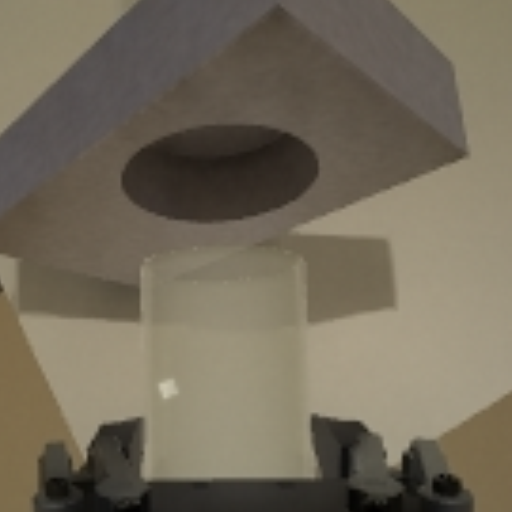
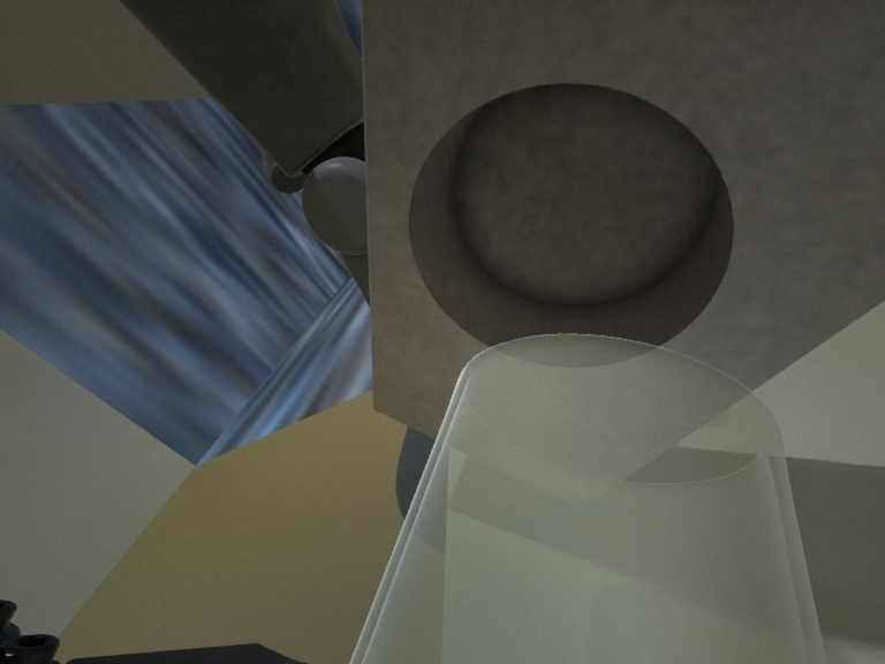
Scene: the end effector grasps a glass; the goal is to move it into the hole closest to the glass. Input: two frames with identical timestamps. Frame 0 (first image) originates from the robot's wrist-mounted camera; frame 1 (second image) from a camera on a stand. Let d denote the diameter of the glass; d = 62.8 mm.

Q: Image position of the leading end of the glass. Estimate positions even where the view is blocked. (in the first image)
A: [221, 265]
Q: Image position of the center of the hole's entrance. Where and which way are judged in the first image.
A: [219, 180]
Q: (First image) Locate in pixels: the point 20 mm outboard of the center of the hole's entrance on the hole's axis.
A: [222, 235]
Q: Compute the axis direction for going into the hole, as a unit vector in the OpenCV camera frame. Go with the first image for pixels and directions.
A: [-0.04, -0.97, 0.24]
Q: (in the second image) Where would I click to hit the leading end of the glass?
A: [590, 423]
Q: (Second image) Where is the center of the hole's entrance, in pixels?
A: [542, 262]
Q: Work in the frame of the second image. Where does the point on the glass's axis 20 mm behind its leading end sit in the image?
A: [579, 515]
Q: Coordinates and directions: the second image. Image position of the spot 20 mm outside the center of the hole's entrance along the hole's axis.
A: [518, 319]
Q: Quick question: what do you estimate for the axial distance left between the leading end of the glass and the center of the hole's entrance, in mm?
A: 18
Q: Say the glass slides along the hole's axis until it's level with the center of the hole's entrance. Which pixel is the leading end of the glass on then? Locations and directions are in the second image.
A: [600, 365]
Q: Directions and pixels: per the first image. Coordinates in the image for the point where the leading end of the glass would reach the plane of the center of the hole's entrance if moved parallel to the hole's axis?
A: [219, 222]
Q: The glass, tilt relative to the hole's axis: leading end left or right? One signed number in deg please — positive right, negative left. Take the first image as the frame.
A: 2.0
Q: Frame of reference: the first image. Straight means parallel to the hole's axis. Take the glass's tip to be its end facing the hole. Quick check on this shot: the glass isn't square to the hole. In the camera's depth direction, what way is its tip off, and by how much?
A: Toward the camera, 7.4°
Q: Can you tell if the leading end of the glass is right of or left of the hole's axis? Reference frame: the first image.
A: Left
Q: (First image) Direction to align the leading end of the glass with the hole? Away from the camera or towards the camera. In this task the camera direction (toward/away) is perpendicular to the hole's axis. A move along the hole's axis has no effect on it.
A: Towards
